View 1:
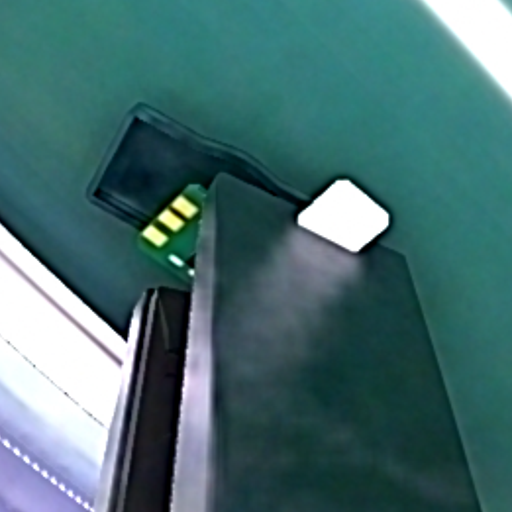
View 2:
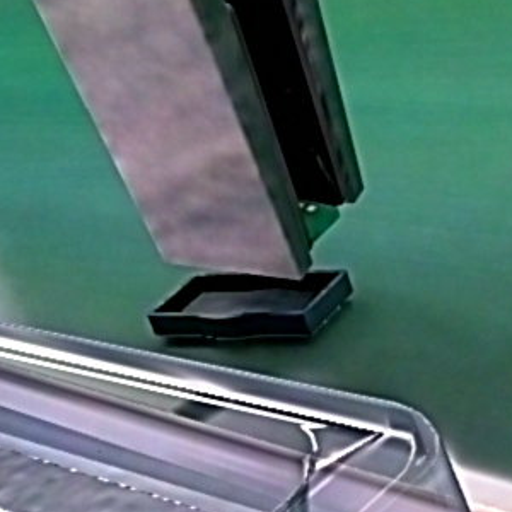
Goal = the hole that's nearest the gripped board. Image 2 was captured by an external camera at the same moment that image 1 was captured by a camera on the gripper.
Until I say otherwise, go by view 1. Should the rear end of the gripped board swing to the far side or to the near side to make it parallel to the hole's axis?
near side

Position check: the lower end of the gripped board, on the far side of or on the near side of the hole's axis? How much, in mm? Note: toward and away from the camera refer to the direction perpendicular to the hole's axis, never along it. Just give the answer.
far side, 2.4 mm
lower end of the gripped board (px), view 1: [257, 279]
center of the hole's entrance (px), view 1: [212, 212]
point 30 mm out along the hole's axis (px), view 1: [184, 310]
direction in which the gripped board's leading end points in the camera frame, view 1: [0.09, -0.45, 0.89]
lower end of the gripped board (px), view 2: [257, 218]
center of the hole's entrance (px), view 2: [246, 293]
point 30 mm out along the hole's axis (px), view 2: [187, 128]
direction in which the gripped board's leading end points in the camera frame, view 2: [0.21, 0.75, 0.63]
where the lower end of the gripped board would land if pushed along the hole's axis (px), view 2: [282, 292]
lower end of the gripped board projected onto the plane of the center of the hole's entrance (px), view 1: [261, 238]

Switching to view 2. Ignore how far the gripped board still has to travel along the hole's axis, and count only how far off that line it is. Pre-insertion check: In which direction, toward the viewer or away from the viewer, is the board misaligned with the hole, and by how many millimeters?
Toward the viewer, 4.9 mm

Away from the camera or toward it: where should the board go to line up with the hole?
Away from it

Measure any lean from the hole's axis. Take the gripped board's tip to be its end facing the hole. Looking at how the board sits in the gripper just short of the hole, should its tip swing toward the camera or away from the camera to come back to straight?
Its tip should swing 13° toward the camera.

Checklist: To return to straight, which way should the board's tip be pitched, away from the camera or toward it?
The tip should be pitched 13° toward the camera.
